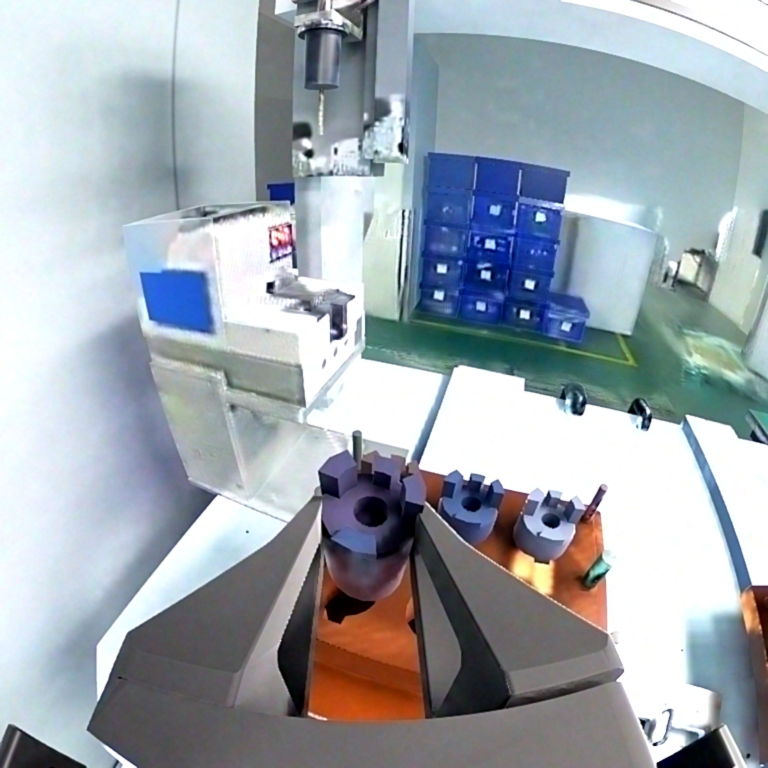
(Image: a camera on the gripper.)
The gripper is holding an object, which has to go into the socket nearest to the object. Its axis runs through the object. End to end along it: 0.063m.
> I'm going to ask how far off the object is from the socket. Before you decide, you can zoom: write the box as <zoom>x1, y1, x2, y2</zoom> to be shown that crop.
<zoom>260, 360, 570, 670</zoom>
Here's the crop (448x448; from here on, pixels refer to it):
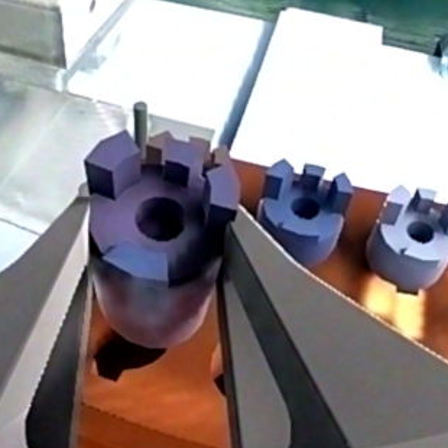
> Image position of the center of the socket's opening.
[124, 332]
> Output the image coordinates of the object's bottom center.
[153, 300]
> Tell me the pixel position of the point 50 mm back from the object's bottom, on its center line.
[156, 220]
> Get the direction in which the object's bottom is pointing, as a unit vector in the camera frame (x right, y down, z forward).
[-0.05, 0.72, 0.69]
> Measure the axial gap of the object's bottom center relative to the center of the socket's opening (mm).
20.9 mm
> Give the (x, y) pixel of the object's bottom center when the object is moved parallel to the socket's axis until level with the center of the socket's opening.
[153, 333]
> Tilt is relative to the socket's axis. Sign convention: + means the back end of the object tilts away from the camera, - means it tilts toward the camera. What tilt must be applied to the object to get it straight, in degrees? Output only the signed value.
+12
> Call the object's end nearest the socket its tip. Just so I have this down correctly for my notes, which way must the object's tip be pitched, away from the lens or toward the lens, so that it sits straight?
Toward
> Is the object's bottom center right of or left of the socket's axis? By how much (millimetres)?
Right, 8.8 mm
